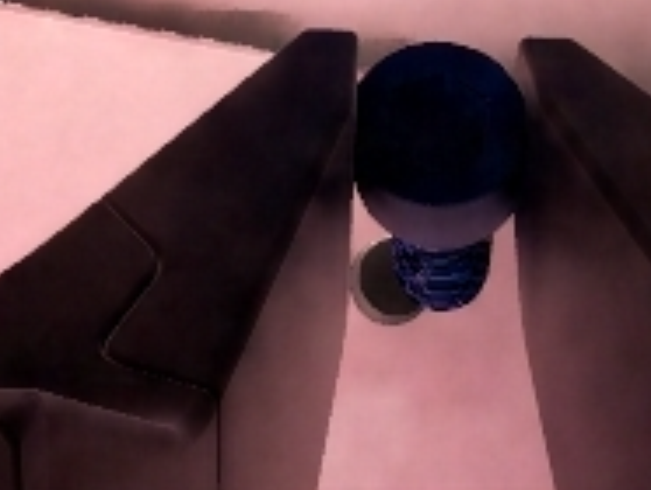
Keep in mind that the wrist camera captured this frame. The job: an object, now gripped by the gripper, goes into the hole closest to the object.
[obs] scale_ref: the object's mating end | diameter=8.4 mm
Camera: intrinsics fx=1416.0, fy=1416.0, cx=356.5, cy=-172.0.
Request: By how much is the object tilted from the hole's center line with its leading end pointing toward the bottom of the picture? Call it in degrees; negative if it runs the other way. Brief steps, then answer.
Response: Leading end at [441, 264]
20 mm back along its center line: [440, 165]
If it were straight, that would be at [437, 272]
The difference has a component of 106.8 px toward the top of the picture
At about 14.07 px/mm, that's 106.8 / 14.07 = 7.6 mm
Its back end leans asin(7.6 / 20) = 22° that way, so its leading end points toward the bottom of the picture
Answer: 22
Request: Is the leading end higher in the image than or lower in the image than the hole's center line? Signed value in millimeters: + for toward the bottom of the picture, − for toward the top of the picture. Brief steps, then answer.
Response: Leading end at [441, 264], hole at [391, 281]
Gap along the axis ≈ 35.1 mm
Pushed straight in, it lands at [444, 255]
Its miss has a component of 25.9 px toward the top of the picture
Scale that way ≈ 9.54 px/mm
Offset = 25.9 / 9.54 = 2.7 mm
Answer: -2.7
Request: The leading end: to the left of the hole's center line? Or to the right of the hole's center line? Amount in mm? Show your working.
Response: Leading end at [441, 264], hole at [391, 281]
Gap along the axis ≈ 35.1 mm
Pushed straight in, it lands at [444, 255]
Its miss has a component of 53.7 px right
Scale that way ≈ 9.12 px/mm
Offset = 53.7 / 9.12 = 5.9 mm
Answer: Right, 5.9 mm
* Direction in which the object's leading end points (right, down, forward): [0.05, 0.61, 0.79]
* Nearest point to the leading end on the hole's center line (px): [372, 297]
